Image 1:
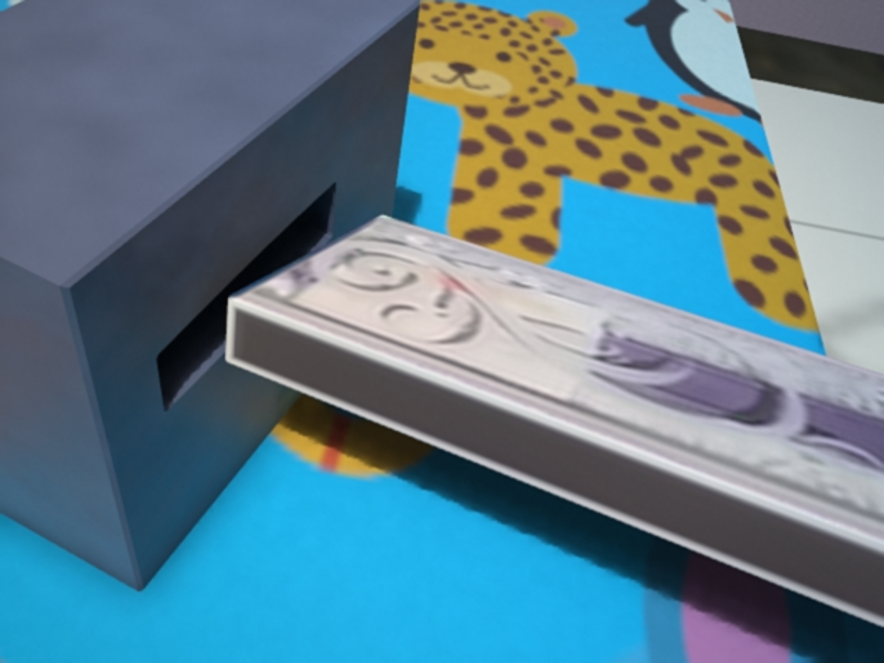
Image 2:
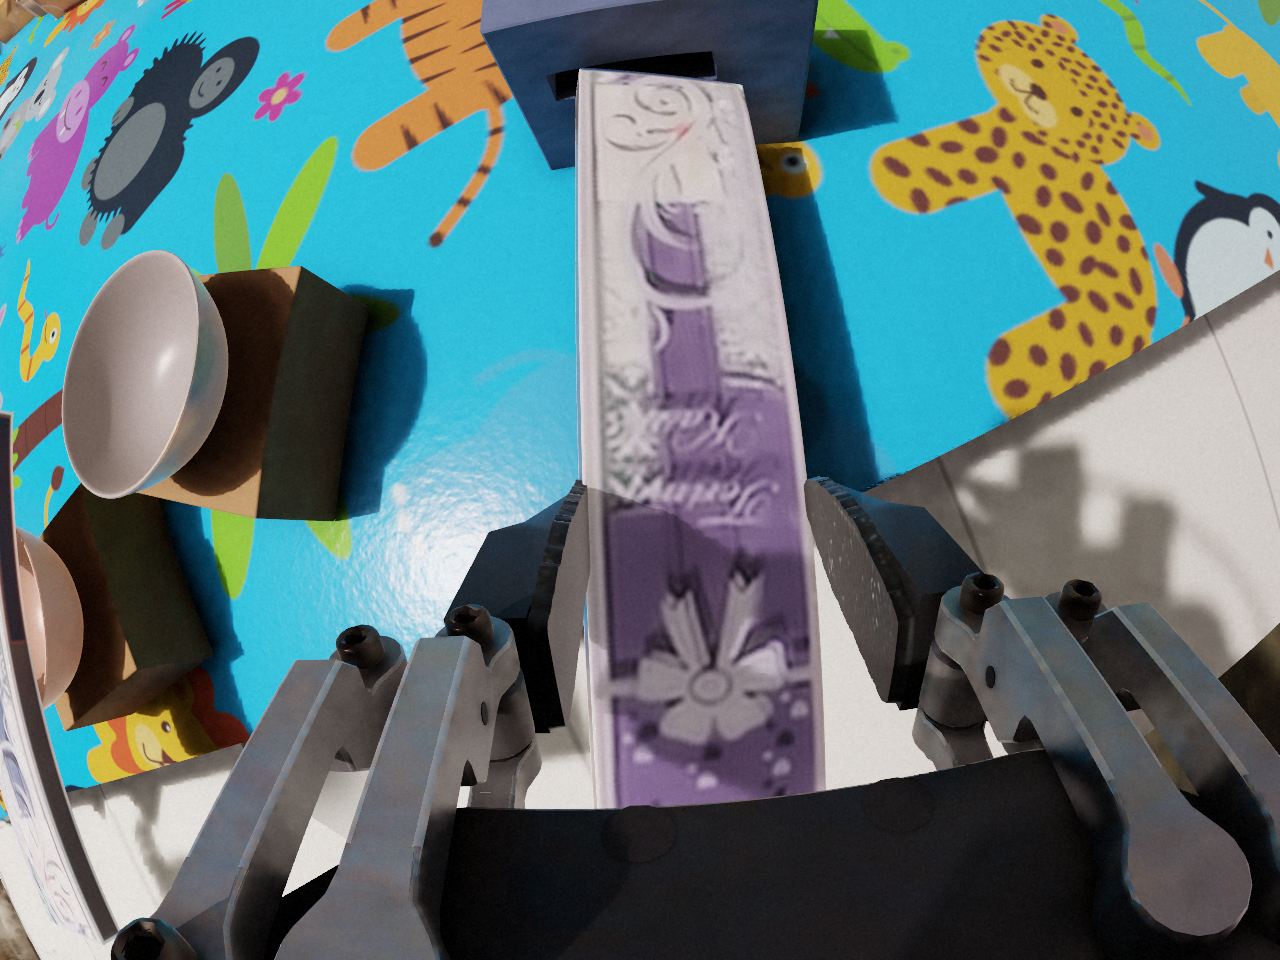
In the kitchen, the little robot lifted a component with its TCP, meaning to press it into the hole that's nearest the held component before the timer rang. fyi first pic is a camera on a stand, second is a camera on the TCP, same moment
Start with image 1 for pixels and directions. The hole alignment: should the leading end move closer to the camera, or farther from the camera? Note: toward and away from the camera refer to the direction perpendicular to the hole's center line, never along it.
closer

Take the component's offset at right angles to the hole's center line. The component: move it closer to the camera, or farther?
Closer

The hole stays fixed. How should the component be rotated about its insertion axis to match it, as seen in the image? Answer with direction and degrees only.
counterclockwise 18 degrees

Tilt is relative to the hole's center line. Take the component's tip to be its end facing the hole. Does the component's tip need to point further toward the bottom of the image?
No

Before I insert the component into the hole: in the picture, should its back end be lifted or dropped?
Dropped

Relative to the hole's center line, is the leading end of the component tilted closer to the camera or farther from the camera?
farther

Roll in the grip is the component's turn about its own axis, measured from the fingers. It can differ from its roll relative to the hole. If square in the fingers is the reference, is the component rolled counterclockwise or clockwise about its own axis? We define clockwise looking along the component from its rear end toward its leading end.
clockwise
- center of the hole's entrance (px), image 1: (257, 287)
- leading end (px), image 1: (312, 278)
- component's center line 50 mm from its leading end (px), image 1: (583, 375)
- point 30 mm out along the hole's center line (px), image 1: (414, 360)
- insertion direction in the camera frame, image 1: [-0.89, -0.41, 0.20]
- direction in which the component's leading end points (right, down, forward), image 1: [-0.90, -0.32, 0.30]
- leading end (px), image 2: (659, 87)
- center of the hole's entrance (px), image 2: (632, 75)
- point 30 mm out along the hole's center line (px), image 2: (640, 150)
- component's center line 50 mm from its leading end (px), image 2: (672, 213)
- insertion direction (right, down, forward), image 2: [-0.08, -0.99, 0.09]
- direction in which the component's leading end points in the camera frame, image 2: [-0.05, -0.98, 0.22]
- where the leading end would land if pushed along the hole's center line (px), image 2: (657, 73)
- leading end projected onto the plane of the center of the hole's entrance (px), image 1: (282, 265)
